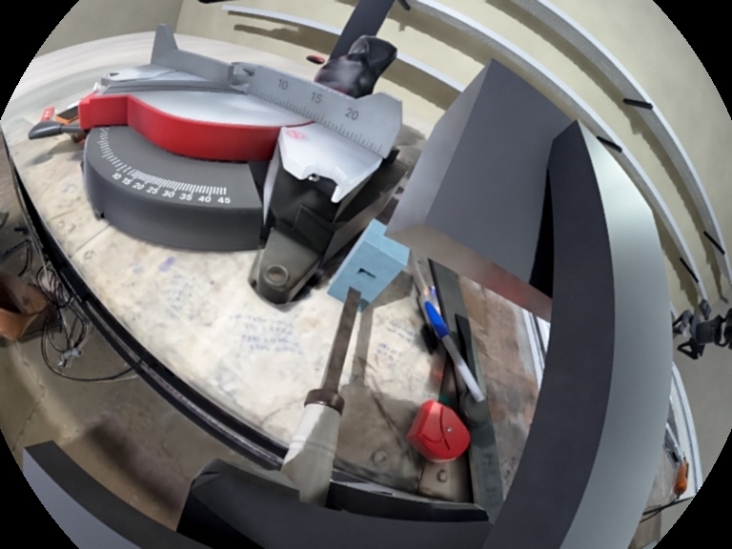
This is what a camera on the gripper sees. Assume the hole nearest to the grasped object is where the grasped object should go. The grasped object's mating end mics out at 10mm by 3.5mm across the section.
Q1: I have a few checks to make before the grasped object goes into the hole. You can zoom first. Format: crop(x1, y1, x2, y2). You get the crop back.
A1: crop(300, 240, 400, 340)
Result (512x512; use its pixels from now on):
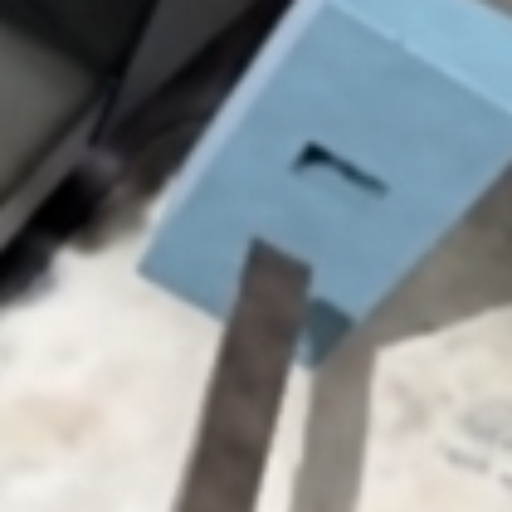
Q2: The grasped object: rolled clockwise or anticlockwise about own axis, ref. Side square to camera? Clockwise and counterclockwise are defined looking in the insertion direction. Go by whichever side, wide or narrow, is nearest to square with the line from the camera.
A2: Clockwise
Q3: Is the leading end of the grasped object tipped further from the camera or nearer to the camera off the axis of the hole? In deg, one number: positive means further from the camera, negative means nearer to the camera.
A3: 6
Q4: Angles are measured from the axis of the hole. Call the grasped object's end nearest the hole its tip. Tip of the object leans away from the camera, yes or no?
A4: Yes
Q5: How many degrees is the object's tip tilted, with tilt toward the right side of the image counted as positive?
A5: -4°
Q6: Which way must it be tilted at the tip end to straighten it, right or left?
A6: right
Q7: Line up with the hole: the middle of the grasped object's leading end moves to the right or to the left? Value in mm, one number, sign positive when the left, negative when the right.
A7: -4
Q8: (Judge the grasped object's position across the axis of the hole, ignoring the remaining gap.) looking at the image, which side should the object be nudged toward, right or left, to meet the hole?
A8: right
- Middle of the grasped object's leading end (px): (283, 252)
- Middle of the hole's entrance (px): (338, 178)
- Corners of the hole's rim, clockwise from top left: (310, 139), (390, 187), (365, 216), (286, 170)
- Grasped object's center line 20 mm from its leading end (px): (257, 347)
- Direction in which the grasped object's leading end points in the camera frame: [0.15, -0.60, 0.79]
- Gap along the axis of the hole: 18 mm
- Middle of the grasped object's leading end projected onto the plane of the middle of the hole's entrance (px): (314, 172)
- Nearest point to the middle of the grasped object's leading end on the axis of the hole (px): (308, 259)
